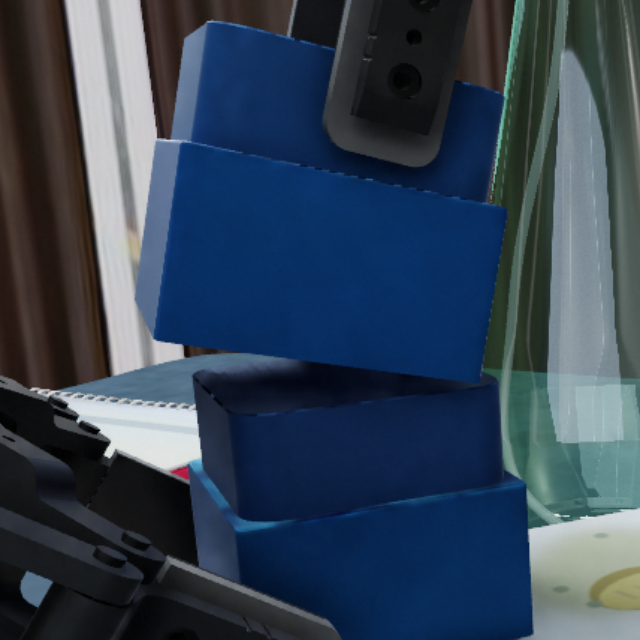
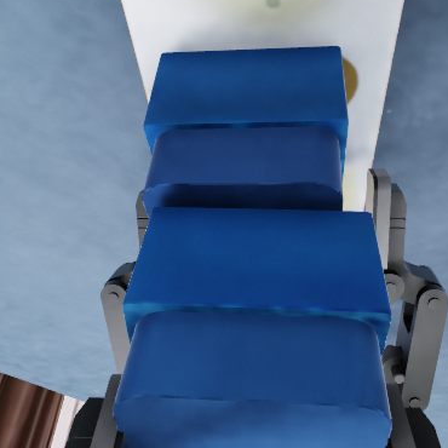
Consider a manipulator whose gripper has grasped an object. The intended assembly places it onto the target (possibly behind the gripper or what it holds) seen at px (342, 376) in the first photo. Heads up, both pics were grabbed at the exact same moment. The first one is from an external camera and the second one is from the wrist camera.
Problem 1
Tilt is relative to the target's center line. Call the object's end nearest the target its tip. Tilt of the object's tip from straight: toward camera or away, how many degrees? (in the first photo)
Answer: Toward, 2.1°
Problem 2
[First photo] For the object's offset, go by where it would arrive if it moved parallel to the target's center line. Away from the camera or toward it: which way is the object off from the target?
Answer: toward
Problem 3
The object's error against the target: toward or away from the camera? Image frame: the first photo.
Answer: Toward
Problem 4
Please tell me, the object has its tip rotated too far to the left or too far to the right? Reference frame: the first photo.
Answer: Too far to the left.
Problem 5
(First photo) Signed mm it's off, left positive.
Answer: 9 mm
